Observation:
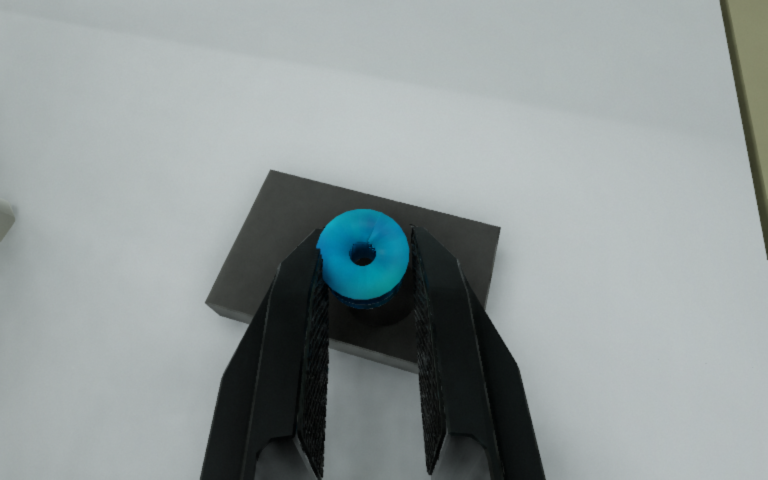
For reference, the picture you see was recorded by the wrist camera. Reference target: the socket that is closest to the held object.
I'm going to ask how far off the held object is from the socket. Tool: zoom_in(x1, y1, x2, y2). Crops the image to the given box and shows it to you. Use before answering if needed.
zoom_in(260, 190, 450, 380)
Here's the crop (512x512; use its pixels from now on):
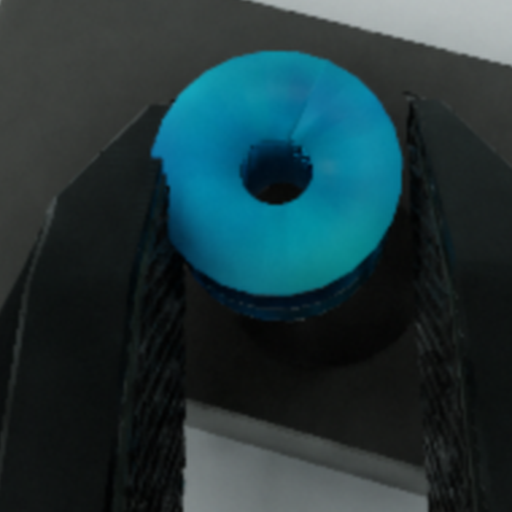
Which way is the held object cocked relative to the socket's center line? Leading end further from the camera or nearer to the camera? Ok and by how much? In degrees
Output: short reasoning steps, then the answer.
If it were straight, the held object would be seen about 22° from end-on
It's seen about 13° from end-on
Its top leans 22 - 13 = 9° nearer to the camera, so its leading end points further from the camera
=> further, 9°
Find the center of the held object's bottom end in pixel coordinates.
(282, 212)
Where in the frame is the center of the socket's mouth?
(324, 266)
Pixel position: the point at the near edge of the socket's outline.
(328, 368)
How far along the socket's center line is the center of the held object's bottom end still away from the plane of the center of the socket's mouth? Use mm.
10.9 mm
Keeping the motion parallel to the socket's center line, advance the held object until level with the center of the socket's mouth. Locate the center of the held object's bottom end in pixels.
(285, 252)
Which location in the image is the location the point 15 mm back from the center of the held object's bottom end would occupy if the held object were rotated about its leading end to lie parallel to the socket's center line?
(277, 144)
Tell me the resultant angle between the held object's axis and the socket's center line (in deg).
10°
